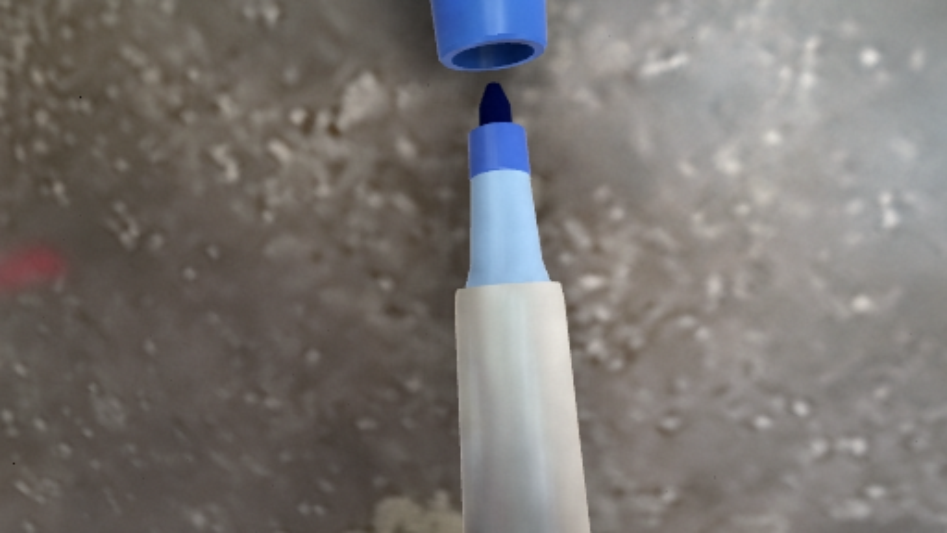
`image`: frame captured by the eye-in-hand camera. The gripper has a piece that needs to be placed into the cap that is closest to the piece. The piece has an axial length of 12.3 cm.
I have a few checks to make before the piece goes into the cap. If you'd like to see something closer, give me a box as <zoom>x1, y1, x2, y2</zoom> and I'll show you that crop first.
<zoom>360, 0, 670, 310</zoom>
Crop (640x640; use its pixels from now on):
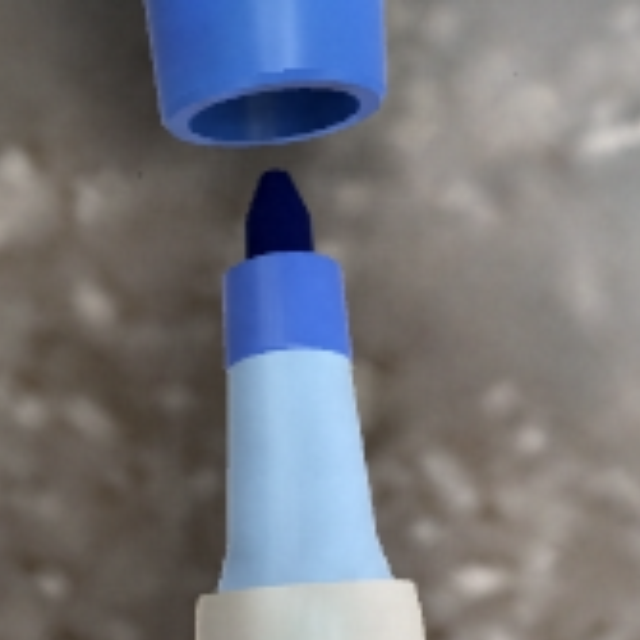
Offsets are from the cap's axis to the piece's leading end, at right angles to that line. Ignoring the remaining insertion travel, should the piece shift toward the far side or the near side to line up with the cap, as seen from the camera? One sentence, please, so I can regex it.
It should shift toward the far side.
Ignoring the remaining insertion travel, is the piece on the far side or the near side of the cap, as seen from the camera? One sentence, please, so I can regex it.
It is on the near side.
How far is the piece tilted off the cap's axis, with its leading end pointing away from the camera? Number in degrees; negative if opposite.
16
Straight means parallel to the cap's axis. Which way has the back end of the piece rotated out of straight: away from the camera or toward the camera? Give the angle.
Toward the camera, 16°
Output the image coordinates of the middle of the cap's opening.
[273, 117]
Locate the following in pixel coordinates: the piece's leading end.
[274, 172]
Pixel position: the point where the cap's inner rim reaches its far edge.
[275, 139]
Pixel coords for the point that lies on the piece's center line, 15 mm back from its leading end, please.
[290, 397]
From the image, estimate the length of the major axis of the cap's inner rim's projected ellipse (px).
172
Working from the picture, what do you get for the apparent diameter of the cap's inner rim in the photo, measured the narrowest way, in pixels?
48
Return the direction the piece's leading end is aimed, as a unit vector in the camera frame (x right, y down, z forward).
[-0.07, -0.99, 0.11]
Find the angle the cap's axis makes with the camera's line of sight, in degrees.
75
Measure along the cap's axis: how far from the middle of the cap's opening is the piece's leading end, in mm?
4 mm
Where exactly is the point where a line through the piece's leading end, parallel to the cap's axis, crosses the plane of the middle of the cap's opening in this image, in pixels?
[268, 109]
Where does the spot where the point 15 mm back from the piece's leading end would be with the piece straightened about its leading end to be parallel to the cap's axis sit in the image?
[294, 404]
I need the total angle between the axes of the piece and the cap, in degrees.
16
